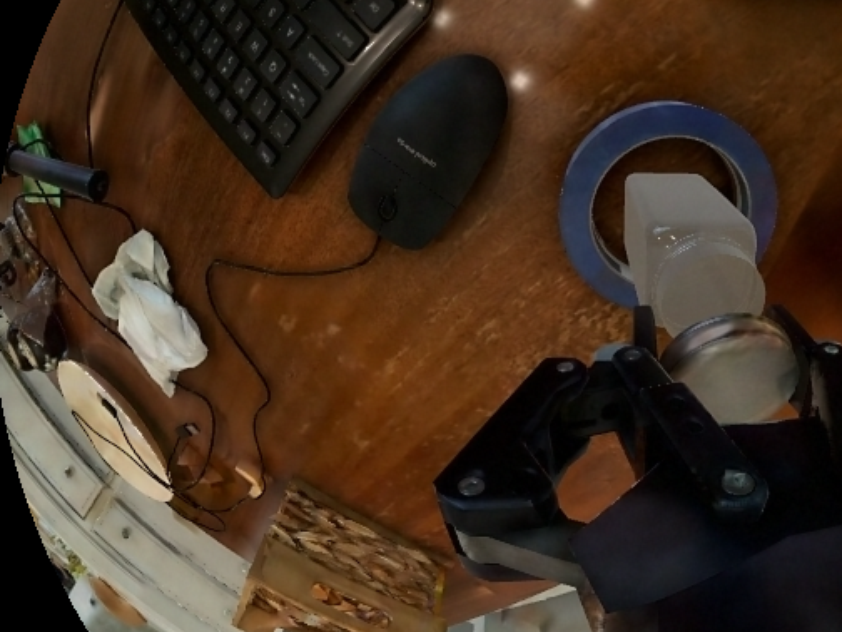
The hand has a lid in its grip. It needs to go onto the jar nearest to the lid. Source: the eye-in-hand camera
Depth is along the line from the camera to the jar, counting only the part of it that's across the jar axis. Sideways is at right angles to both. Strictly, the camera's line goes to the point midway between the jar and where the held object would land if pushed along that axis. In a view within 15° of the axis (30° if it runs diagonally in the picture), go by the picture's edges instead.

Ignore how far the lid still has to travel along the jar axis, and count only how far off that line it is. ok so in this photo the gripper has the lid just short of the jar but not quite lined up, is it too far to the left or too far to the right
too far to the left

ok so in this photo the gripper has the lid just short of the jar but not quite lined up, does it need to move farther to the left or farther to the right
farther to the right

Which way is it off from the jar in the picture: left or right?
Left

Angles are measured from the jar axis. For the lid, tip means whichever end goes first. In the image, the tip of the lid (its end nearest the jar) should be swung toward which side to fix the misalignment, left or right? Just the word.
left

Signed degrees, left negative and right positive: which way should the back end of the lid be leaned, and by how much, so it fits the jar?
+5.5°

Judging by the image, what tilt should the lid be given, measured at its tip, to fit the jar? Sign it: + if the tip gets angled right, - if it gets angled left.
-5.5°

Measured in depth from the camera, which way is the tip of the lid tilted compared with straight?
Toward the camera

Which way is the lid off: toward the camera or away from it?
Away from the camera, 14.1 mm.

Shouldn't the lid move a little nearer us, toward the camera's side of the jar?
Yes

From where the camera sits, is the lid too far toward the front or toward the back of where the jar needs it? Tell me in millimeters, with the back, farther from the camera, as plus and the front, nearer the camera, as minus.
+14.1 mm
